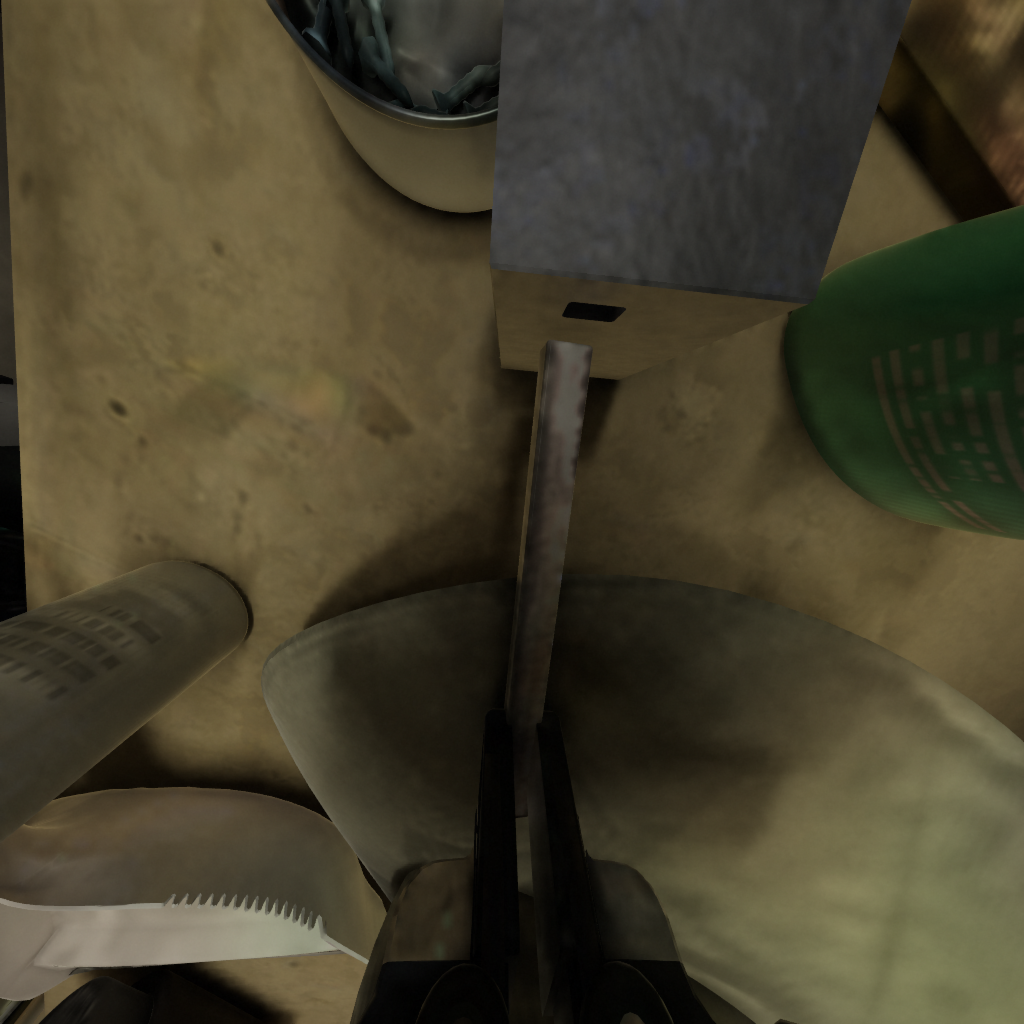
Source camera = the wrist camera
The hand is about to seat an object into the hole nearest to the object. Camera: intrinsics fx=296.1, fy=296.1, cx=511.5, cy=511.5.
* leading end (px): (566, 346)
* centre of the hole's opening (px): (592, 312)
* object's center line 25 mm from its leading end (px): (550, 478)
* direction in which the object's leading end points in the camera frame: [0.09, -0.97, -0.23]
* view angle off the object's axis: 73°
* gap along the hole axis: 5.2 mm
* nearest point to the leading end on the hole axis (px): (587, 345)
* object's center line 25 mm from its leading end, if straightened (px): (549, 477)
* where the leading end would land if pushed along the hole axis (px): (570, 315)

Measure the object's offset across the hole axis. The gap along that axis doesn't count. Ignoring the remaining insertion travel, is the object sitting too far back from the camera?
Yes.

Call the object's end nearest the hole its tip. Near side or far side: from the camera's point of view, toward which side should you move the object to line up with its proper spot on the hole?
Near side

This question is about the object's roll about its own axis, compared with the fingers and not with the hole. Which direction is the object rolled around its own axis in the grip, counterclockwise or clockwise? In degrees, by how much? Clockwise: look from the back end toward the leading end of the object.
6° clockwise

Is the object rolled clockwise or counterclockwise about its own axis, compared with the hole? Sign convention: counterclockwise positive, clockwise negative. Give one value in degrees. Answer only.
-7

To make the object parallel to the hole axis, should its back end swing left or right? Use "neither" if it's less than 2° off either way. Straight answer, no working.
neither

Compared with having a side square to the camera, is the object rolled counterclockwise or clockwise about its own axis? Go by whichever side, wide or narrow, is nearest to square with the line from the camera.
clockwise

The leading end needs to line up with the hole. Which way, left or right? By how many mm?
3.9 mm right

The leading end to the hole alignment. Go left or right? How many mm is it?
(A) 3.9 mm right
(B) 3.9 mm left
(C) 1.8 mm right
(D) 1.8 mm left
A

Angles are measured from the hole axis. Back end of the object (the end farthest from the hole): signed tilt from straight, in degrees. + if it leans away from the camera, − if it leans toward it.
-3°

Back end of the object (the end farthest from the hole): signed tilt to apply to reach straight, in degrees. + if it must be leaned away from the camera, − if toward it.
3°
